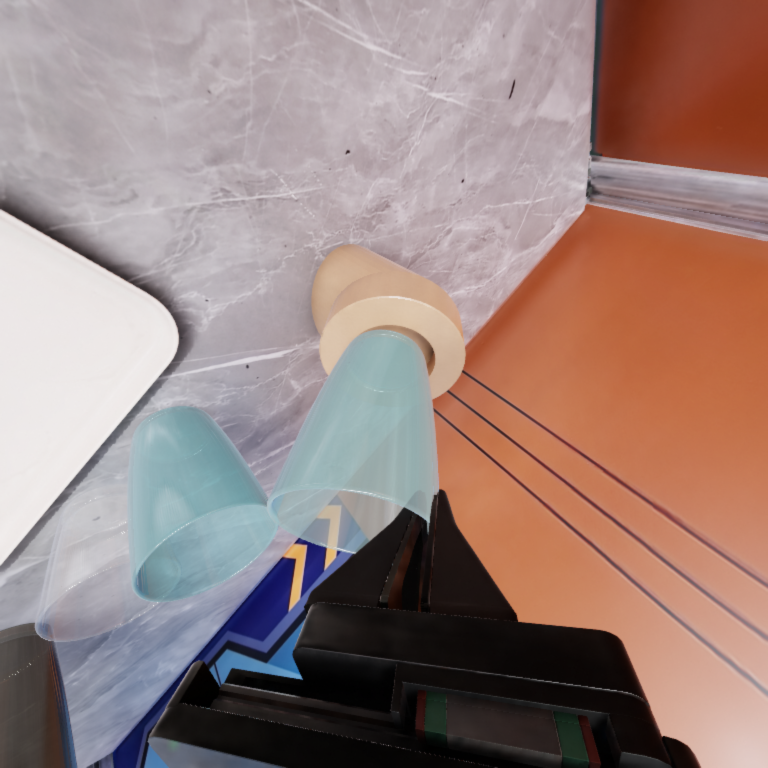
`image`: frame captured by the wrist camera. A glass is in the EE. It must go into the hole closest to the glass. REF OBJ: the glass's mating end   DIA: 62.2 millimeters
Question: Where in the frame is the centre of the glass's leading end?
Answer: (385, 361)
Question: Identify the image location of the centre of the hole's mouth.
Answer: (391, 361)
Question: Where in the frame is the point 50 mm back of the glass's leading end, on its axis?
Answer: (374, 417)
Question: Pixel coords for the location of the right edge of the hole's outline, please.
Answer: (434, 365)
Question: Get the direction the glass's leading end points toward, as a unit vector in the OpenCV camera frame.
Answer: [0.14, -0.72, 0.68]
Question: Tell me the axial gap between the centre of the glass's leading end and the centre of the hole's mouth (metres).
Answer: 0.0094 m
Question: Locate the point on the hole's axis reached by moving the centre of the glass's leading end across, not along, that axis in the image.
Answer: (390, 369)
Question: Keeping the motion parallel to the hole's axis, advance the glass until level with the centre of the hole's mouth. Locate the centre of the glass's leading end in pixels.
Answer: (386, 352)
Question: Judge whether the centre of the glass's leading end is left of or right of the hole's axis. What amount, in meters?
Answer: left, 0.0042 m
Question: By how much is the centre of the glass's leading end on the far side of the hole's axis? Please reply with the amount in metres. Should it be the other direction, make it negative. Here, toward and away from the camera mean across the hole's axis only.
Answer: -0.0076
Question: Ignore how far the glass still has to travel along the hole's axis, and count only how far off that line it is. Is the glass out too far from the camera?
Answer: No
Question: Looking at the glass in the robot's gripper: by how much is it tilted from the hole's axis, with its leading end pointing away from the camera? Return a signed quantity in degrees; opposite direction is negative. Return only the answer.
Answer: -1
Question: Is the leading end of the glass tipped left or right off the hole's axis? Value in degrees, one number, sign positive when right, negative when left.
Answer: +3
